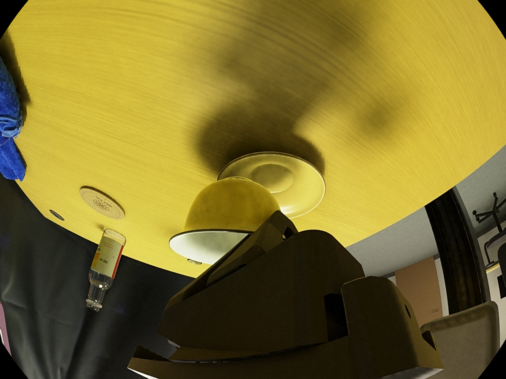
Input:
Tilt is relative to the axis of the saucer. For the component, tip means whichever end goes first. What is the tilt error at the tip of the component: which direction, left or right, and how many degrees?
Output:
Left, 5°
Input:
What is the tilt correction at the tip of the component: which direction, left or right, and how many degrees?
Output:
Right, 5°
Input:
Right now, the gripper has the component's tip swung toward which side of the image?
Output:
Left
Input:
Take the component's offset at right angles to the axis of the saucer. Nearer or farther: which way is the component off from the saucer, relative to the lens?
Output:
Nearer
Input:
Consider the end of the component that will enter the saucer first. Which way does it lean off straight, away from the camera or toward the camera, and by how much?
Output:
Toward the camera, 3°
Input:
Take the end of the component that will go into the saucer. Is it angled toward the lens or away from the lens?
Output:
Toward the lens
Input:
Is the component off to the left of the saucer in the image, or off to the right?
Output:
It's off to the left.
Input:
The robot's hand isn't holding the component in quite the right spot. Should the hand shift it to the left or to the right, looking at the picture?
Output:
It should shift it to the right.
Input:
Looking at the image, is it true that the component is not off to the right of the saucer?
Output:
Yes
